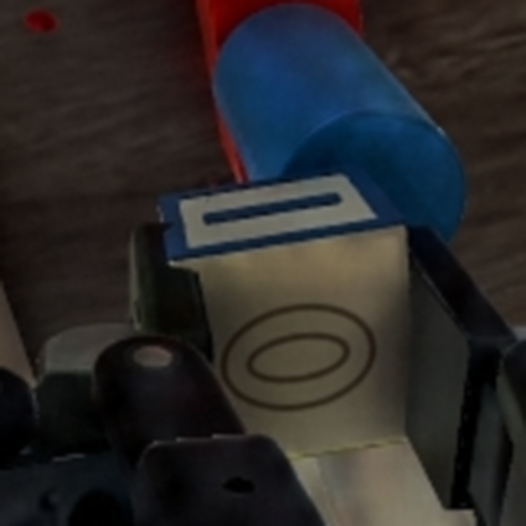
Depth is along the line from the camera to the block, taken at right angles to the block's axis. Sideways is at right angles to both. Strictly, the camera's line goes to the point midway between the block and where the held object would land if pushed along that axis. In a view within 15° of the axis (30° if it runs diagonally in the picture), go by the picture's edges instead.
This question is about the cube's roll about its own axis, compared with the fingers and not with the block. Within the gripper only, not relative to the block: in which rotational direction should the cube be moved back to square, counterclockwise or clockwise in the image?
Clockwise
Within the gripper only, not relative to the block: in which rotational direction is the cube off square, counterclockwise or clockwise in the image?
Counterclockwise
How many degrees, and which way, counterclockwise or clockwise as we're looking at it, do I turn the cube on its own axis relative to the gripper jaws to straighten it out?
9 degrees clockwise
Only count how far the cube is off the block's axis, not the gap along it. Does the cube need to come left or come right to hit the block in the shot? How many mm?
Right, 18.1 mm
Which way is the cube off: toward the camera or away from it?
Away from the camera, 0.9 mm.
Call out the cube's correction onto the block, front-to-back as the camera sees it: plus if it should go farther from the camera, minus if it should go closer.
-0.9 mm
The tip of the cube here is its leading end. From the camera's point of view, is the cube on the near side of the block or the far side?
The far side.
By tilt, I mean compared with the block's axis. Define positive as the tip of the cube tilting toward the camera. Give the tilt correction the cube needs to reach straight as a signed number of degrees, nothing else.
7
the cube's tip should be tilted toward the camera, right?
yes
